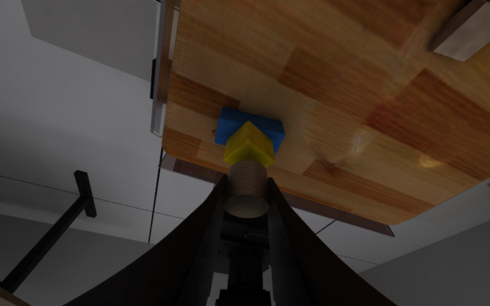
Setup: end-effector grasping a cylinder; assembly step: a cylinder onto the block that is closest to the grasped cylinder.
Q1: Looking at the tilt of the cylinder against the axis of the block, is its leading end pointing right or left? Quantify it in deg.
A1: right, 1°
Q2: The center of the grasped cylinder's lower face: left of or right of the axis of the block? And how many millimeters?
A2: left, 0.7 mm
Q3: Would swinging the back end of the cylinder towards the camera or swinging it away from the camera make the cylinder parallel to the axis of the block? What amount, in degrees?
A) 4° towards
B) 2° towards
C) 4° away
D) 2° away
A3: A
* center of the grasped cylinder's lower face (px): (247, 173)
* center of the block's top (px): (249, 161)
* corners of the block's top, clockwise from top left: (222, 160), (247, 139), (276, 162), (250, 179)
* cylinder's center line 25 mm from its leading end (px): (246, 202)
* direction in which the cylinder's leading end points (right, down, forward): [0.05, -0.69, 0.72]
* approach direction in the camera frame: [0.03, -0.63, 0.77]
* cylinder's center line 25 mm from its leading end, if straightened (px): (247, 200)
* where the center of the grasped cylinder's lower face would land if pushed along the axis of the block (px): (248, 161)
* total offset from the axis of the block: 0.7 mm
